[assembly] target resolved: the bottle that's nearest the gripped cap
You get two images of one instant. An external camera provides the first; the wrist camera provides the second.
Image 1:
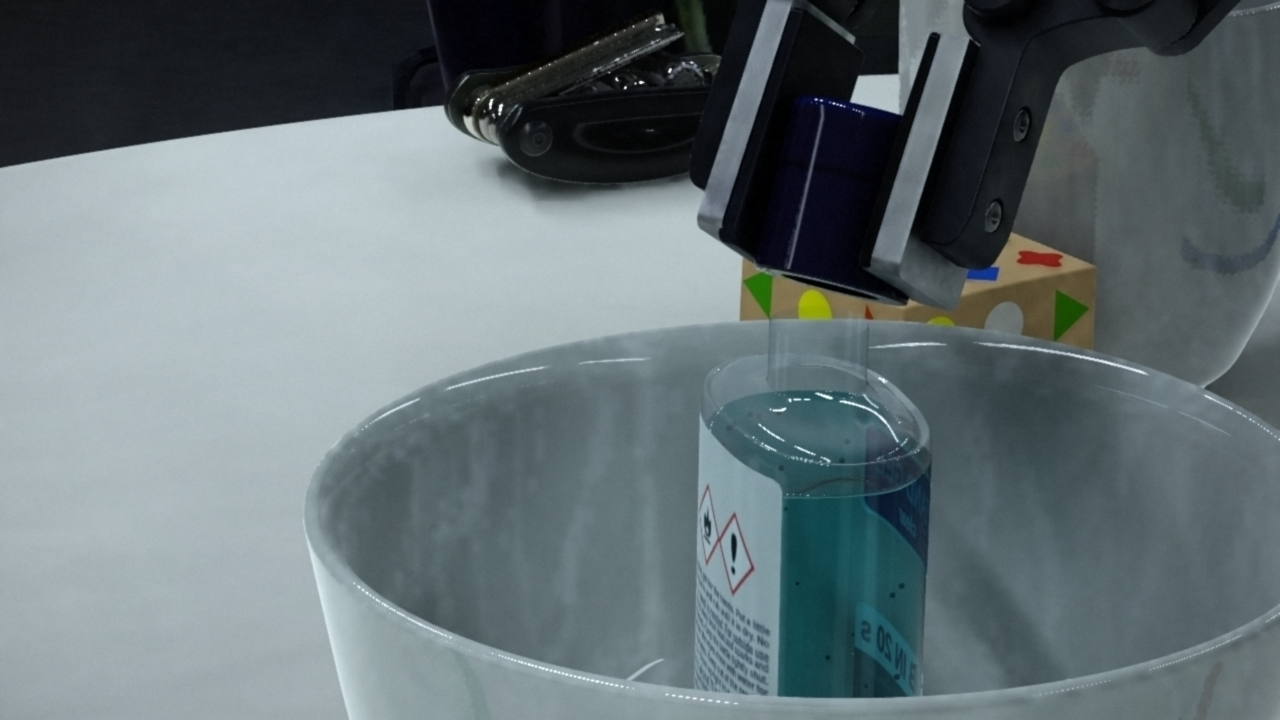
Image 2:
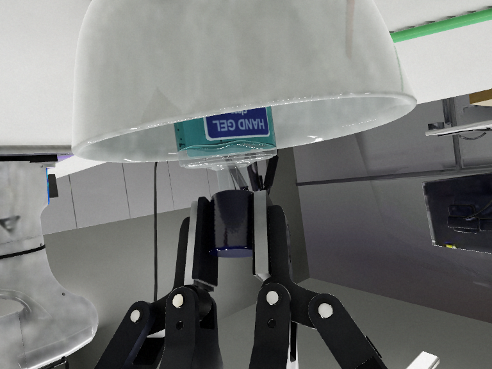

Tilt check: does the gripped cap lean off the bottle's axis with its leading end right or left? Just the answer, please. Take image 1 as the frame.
left

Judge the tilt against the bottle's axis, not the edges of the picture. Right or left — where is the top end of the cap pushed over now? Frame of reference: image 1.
It is pushed over to the right.

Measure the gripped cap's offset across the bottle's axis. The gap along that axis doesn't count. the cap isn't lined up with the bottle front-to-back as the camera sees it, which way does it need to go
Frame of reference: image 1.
forward, toward the camera

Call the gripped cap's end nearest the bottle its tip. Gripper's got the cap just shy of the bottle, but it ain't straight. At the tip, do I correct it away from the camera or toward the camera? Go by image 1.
Away

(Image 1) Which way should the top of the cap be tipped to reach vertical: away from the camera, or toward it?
toward
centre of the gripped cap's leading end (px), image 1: (829, 287)
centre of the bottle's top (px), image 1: (815, 380)
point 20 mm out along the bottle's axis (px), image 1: (819, 254)
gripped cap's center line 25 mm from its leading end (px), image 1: (870, 126)
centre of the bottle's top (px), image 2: (231, 169)
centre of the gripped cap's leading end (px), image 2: (235, 198)
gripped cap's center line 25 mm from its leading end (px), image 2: (235, 250)
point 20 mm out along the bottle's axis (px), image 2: (236, 209)
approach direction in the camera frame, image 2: [-0.13, -0.99, -0.03]
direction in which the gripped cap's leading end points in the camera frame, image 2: [-0.02, -0.92, 0.39]
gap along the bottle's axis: 14.4 mm
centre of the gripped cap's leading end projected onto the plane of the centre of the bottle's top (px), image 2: (231, 168)
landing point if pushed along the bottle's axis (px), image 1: (827, 377)
